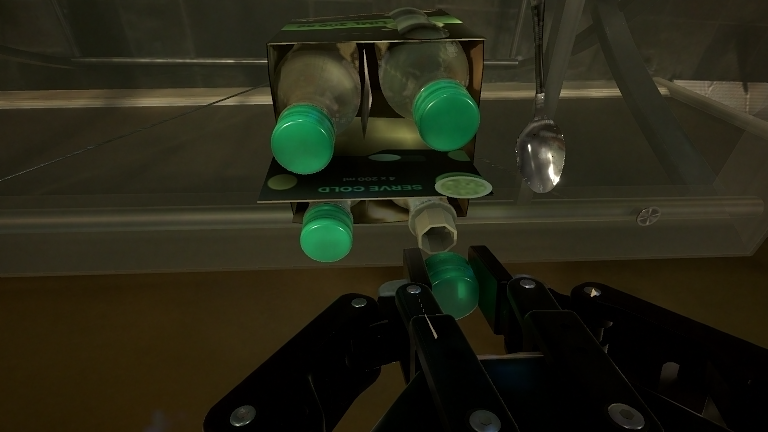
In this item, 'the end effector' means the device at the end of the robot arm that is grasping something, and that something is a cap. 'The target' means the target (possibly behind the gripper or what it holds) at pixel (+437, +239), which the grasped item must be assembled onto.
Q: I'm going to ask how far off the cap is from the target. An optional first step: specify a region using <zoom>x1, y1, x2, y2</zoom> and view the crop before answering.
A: <zoom>390, 170, 520, 300</zoom>
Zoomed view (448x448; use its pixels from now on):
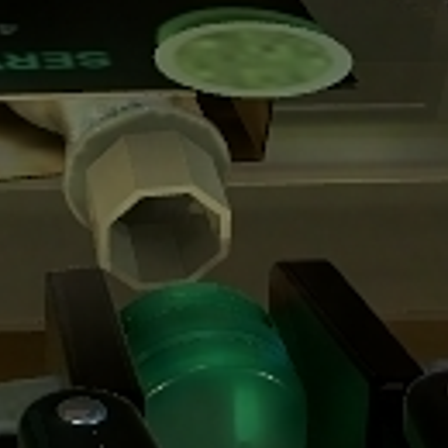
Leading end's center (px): (184, 360)
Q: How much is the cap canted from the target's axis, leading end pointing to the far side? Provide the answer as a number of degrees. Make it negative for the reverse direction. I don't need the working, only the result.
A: 7
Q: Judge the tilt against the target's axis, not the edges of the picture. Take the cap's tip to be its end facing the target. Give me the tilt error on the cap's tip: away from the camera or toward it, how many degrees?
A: Away from the camera, 7°
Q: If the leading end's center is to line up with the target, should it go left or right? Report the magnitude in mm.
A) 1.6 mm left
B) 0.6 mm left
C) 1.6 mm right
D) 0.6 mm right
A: C
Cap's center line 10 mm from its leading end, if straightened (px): (199, 416)
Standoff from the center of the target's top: 22.3 mm
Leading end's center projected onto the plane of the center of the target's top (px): (155, 252)
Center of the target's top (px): (163, 239)
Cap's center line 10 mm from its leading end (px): (200, 409)
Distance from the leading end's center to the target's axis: 2.5 mm
